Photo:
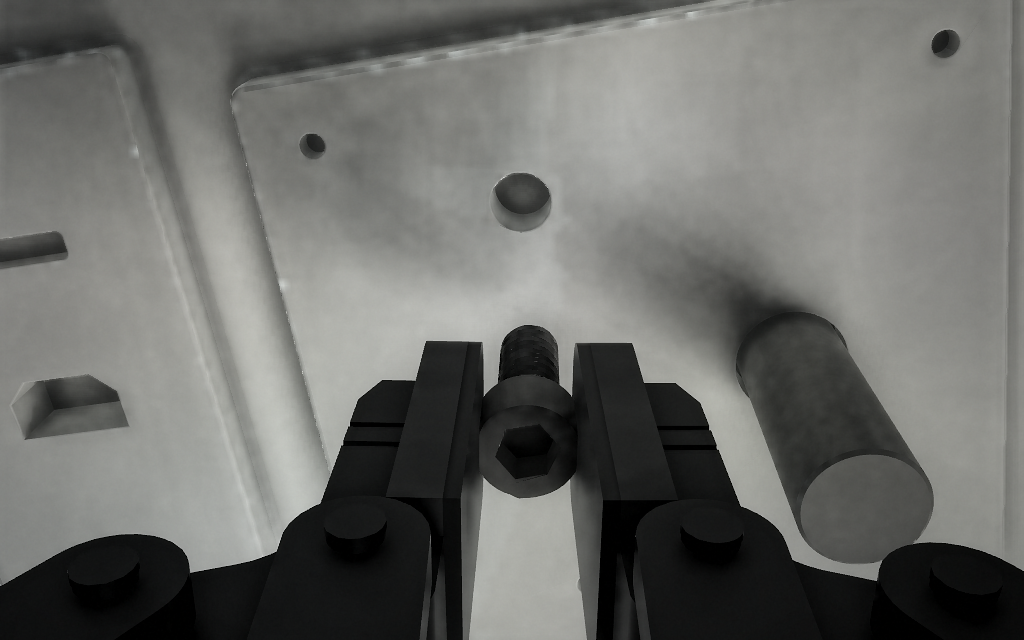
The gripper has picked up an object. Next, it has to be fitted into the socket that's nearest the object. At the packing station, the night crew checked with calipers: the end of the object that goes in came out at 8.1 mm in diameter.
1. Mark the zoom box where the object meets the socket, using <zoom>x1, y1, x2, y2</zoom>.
<zoom>340, 100, 740, 500</zoom>
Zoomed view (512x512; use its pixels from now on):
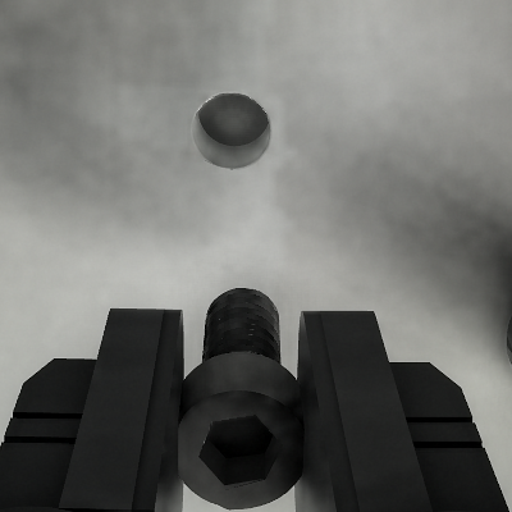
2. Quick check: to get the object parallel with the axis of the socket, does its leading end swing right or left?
Right
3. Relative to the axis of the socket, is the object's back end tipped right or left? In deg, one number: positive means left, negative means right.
-2
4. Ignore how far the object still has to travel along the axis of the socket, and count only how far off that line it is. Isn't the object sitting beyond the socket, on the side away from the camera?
Yes
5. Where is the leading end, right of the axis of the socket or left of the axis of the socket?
Right
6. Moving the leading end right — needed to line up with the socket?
No
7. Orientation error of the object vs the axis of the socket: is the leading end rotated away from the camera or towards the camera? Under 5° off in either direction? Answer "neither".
neither
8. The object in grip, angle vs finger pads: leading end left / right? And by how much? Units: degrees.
1° right
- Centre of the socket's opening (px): (231, 131)
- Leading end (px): (242, 320)
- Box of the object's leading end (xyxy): [205, 286, 279, 353]
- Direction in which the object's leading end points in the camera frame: [0.02, -0.39, 0.92]
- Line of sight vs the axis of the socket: 16°
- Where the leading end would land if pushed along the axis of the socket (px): (246, 272)
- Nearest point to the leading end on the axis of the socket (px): (225, 167)
